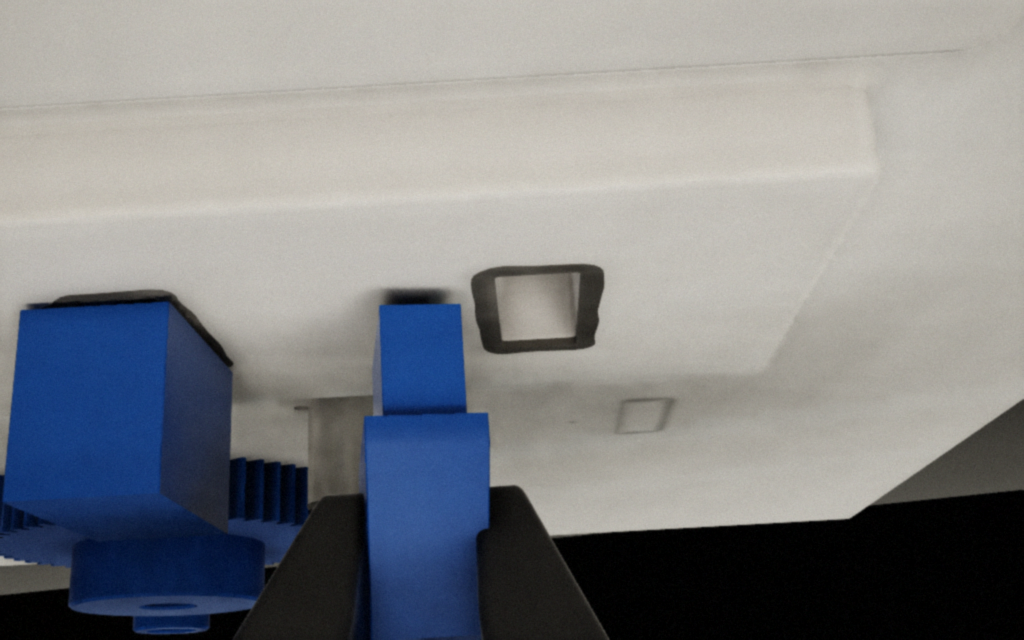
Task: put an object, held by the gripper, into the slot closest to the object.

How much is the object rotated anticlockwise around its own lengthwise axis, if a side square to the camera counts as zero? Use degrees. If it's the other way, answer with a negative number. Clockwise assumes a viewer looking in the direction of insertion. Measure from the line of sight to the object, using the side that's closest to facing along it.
-4
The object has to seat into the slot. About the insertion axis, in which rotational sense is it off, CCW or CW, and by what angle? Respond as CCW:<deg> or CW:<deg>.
CW:10
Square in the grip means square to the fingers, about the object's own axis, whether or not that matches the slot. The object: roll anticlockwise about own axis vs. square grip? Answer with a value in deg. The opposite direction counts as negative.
-9
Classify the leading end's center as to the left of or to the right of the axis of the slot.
Left
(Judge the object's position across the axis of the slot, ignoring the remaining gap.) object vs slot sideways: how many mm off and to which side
12 mm, left
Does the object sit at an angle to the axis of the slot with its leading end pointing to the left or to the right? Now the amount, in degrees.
Left, 1°
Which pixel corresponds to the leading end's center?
[413, 339]
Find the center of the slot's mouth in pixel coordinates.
[538, 313]
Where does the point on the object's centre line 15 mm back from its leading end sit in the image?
[420, 504]
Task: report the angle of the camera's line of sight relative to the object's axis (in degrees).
72°
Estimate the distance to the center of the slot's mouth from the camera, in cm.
10.6 cm
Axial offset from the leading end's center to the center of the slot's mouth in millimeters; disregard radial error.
2 mm
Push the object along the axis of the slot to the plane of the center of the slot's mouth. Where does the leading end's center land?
[412, 317]
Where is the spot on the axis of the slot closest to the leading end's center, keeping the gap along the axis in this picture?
[540, 335]
